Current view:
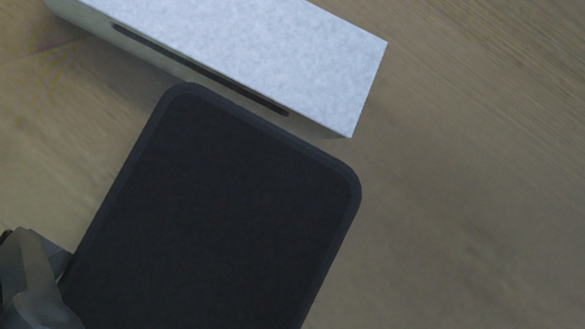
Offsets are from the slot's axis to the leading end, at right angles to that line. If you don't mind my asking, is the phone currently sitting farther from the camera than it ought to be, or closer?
closer
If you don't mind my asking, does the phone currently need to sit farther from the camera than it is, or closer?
farther
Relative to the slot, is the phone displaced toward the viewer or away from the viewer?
Toward the viewer
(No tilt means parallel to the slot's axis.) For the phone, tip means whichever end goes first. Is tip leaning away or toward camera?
toward
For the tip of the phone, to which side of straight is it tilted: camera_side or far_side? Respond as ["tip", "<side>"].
["tip", "camera_side"]
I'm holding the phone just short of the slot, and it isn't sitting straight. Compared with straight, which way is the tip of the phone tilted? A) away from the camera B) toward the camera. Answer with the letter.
B
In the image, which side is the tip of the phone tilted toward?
Right
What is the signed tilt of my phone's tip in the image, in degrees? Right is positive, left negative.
2.3°
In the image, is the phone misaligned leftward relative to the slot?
No
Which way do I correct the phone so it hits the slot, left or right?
left
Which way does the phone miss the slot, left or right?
right
